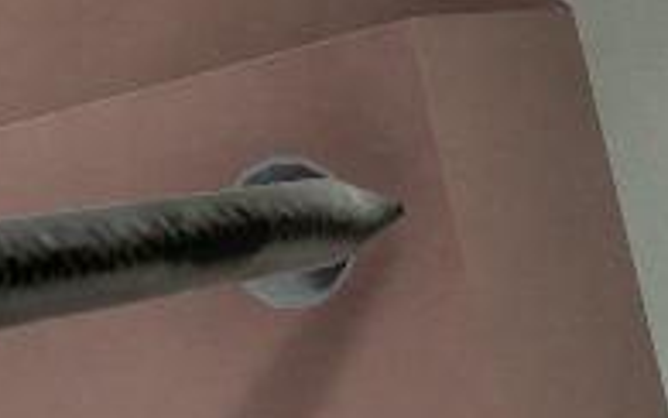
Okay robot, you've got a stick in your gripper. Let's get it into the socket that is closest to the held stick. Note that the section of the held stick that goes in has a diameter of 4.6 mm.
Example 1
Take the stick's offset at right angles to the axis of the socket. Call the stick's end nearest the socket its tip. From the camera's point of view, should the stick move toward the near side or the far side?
Toward the far side.

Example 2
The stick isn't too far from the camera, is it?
No, it isn't.

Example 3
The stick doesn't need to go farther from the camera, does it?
Yes, it does.
